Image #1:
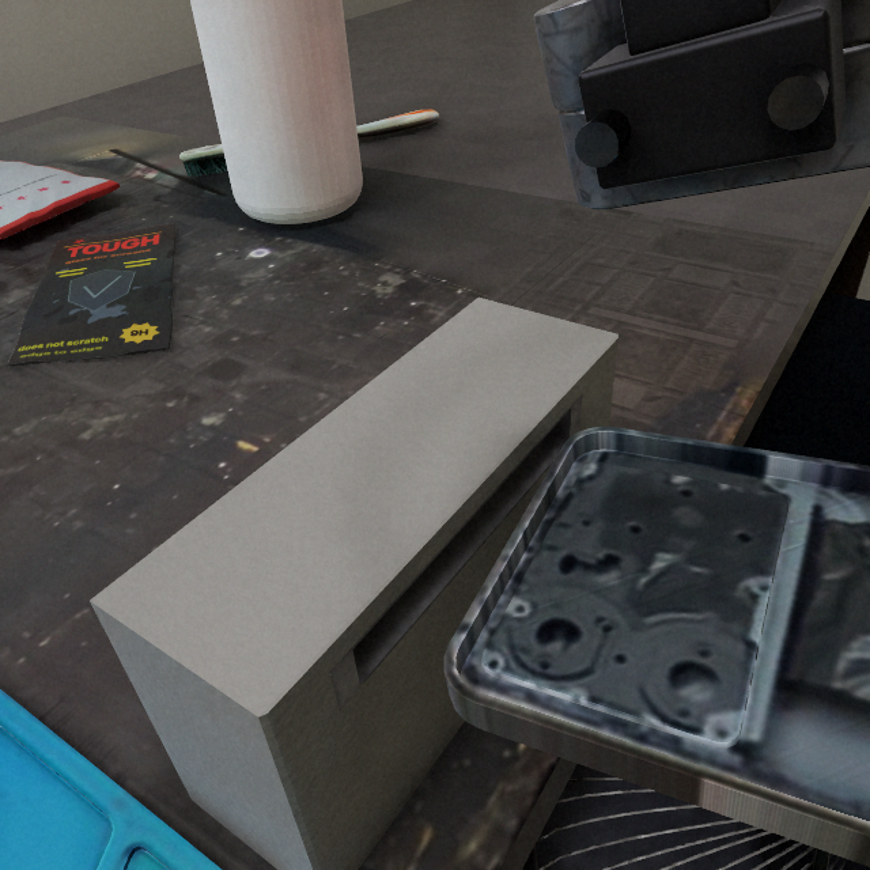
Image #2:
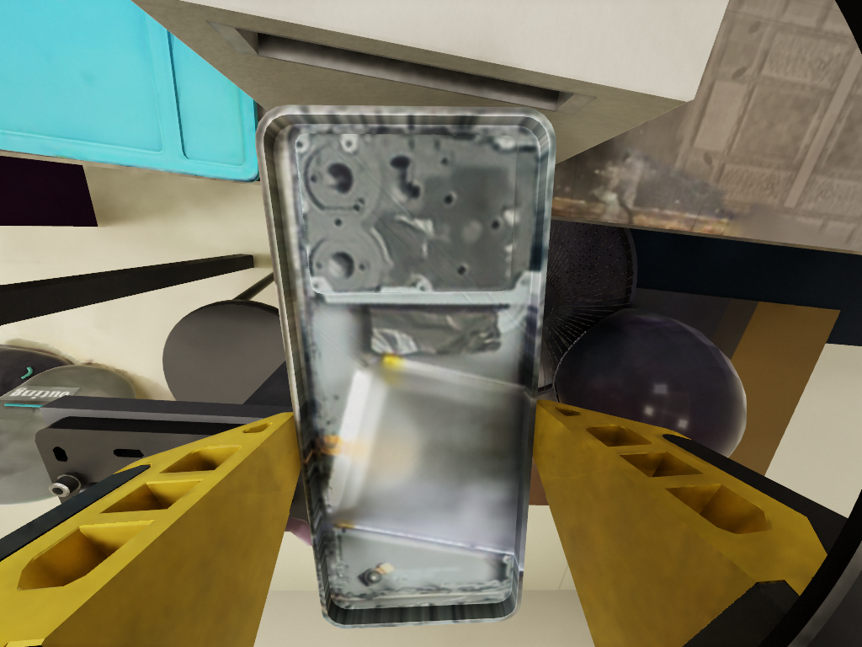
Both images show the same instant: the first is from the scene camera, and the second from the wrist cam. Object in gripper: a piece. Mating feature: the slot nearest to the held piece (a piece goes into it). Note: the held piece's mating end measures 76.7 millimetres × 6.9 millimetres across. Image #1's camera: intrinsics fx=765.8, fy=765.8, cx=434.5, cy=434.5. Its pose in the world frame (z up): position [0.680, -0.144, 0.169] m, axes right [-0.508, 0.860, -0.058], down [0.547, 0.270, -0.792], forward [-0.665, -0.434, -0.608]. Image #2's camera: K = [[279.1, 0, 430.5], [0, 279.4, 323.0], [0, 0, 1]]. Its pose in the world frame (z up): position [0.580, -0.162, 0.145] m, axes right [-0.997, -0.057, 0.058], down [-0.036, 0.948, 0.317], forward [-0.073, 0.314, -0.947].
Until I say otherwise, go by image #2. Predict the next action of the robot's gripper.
Tilt the piece's tail end 7.6 deg left and 6.1 deg farther from the camera, pivoting on its leading end. Then push it straight in.
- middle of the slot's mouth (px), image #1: (480, 526)
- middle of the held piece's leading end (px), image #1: (515, 542)
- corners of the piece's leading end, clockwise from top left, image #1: (571, 431), (572, 455), (441, 689), (435, 664)
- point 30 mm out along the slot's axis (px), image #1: (617, 586)
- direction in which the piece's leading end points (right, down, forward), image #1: [-0.88, -0.16, 0.45]
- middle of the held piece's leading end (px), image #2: (409, 112)
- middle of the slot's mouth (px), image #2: (413, 74)
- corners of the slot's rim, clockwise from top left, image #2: (234, 27), (574, 94), (555, 110), (258, 54)
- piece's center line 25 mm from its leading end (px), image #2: (412, 214)
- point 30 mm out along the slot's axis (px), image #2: (402, 202)
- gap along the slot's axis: 8.4 mm
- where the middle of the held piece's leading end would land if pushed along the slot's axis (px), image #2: (413, 73)
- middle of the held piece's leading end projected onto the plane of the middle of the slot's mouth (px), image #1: (480, 526)
